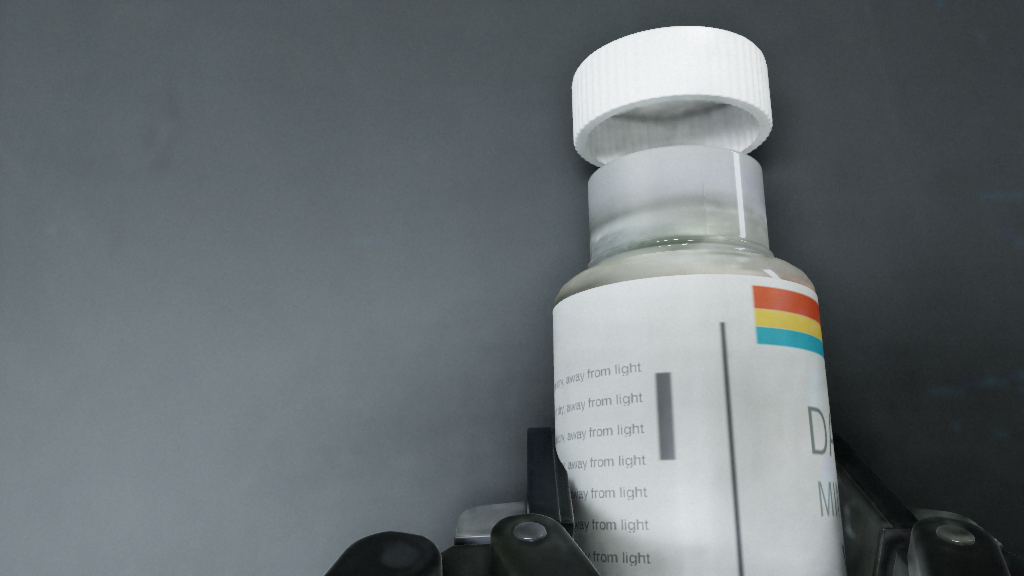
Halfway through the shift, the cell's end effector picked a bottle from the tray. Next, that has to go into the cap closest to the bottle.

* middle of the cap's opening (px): [671, 139]
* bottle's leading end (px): [673, 181]
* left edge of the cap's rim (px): [585, 147]
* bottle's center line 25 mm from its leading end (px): [680, 300]
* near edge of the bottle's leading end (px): [671, 146]
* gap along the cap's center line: 8.6 mm
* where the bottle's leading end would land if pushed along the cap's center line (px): [670, 142]

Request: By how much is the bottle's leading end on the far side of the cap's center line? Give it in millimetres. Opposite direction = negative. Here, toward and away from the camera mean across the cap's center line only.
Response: +1.8

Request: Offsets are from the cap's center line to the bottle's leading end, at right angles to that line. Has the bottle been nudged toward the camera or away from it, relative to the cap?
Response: Away from it

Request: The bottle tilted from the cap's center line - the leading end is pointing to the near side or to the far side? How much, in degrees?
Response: 1 degree to the far side

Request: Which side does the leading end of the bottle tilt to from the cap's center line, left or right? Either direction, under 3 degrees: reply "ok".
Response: ok
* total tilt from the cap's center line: 1 degree
